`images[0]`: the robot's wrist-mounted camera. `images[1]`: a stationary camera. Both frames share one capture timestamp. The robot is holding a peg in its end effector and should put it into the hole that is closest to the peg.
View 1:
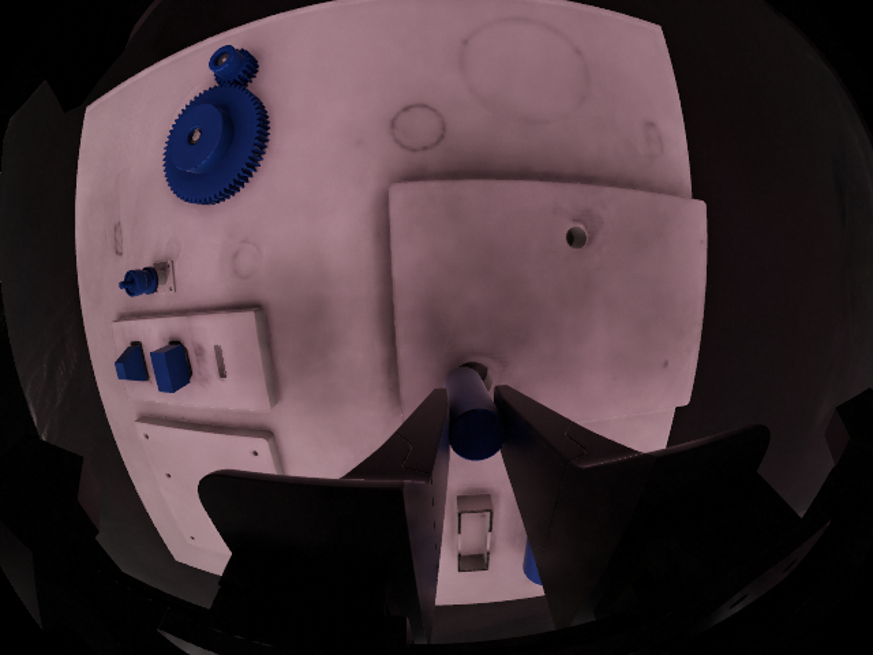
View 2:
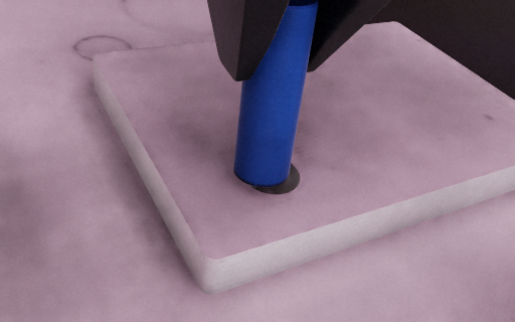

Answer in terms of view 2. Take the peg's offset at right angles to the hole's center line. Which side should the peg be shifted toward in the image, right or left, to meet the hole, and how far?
Right, 2.9 mm
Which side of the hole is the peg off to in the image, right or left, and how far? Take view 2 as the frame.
Left, 2.9 mm
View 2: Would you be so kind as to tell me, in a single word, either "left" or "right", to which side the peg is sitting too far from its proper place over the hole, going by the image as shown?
left
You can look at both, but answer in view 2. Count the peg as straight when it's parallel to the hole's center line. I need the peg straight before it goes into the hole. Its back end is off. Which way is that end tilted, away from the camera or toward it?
Away from the camera.
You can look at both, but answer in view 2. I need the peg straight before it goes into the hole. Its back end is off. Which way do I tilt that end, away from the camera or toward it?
Toward the camera.
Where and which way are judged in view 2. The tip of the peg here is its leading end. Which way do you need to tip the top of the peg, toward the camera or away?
toward
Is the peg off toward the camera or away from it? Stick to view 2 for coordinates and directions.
toward
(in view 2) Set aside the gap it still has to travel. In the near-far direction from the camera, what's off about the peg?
It's too near the camera.
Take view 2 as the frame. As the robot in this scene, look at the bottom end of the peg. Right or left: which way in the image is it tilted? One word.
right
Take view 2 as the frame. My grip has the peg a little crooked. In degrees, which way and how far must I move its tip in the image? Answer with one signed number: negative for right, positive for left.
3°
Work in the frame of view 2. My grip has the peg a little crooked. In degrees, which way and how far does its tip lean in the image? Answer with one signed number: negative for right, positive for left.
-3°
